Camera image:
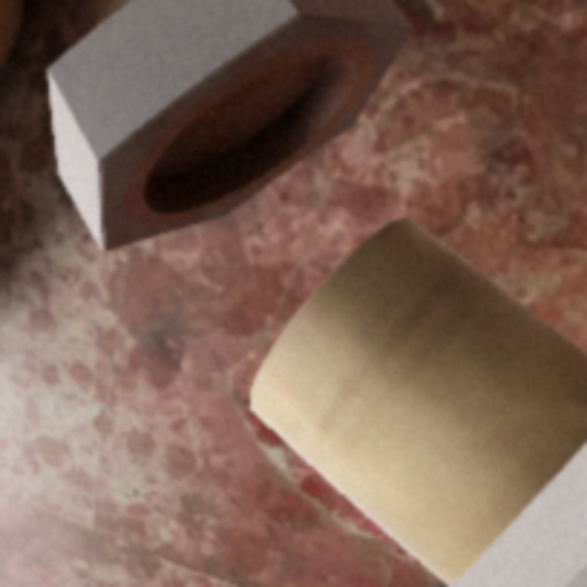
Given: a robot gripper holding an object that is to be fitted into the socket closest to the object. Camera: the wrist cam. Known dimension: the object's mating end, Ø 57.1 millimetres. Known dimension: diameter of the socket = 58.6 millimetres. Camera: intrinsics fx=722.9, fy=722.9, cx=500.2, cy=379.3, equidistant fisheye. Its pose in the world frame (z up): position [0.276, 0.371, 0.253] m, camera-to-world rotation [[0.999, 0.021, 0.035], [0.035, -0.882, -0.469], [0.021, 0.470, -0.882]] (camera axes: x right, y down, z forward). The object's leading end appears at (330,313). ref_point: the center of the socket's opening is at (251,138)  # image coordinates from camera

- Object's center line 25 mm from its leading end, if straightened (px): (392,404)
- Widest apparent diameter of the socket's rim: 249 px
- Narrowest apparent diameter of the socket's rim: 86 px
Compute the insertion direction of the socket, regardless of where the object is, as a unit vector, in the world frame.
[-0.58, 0.76, -0.30]
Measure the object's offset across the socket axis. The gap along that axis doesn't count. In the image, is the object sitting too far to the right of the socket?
No
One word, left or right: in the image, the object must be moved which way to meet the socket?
right
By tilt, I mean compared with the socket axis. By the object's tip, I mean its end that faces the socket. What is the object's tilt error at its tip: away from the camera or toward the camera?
The tip is off by 5° away from the camera.
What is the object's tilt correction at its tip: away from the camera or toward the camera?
The tip needs 5° toward the camera.
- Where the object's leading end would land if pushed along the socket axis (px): (226,155)
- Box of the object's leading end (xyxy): [247, 215, 409, 408]
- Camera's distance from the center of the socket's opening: 17.6 cm
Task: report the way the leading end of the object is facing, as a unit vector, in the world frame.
[-0.78, 0.56, -0.27]
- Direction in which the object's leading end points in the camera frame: [-0.77, -0.64, -0.05]
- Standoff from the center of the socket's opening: 4.57 cm
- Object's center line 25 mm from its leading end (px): (414,384)
